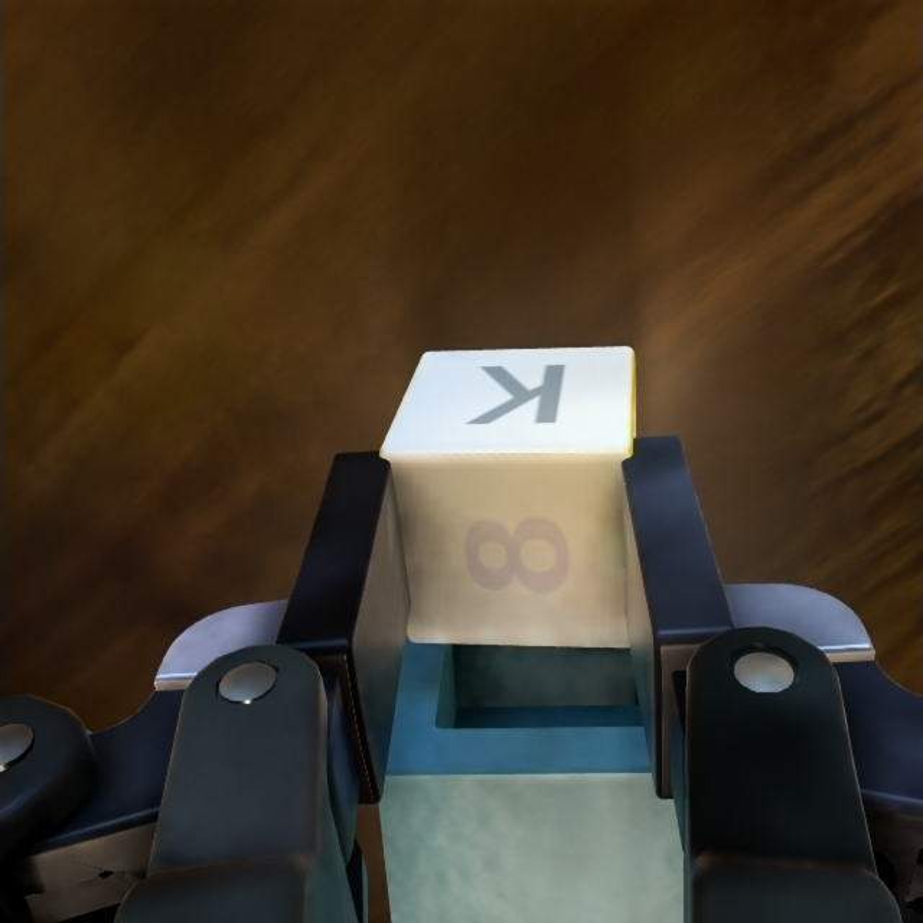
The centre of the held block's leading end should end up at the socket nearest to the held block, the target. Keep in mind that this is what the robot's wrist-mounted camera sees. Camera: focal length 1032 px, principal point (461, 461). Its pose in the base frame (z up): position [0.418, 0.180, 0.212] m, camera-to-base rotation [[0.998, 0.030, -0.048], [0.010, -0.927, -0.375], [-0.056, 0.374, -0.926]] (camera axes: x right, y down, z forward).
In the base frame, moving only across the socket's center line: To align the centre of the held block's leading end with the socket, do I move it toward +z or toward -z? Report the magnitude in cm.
0.0 cm
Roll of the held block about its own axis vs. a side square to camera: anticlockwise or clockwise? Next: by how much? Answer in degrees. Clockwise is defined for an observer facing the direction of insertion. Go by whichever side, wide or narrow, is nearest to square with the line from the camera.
clockwise, 8.0 degrees
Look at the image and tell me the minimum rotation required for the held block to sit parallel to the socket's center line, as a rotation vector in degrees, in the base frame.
[-8, -1, -2]
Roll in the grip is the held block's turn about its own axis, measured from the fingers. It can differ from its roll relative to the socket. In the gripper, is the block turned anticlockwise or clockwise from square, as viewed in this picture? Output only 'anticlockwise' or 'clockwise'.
clockwise
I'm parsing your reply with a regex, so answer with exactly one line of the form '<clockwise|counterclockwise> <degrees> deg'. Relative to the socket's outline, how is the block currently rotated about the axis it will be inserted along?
clockwise 6.0 deg
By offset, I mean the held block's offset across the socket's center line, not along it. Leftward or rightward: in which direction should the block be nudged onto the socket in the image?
Rightward
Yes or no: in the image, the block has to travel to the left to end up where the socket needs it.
No
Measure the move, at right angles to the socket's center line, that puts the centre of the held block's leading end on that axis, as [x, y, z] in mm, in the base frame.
[2.1, 0.1, -0.1]
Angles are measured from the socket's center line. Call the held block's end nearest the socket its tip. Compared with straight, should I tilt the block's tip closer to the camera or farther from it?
Closer to the camera.
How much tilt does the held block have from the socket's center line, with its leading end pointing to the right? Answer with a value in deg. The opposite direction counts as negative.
1.8
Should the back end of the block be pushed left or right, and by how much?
Right, 1.8°
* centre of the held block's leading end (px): (529, 581)
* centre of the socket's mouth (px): (547, 664)
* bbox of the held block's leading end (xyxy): [406, 524, 637, 652]
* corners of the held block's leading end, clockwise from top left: (443, 524), (637, 524), (636, 652), (406, 646)
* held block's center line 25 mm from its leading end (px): (517, 423)
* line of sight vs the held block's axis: 53.4 degrees
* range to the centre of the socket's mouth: 15.2 cm
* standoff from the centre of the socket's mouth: 1.4 cm
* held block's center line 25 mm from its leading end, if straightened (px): (523, 412)
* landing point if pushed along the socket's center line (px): (532, 665)
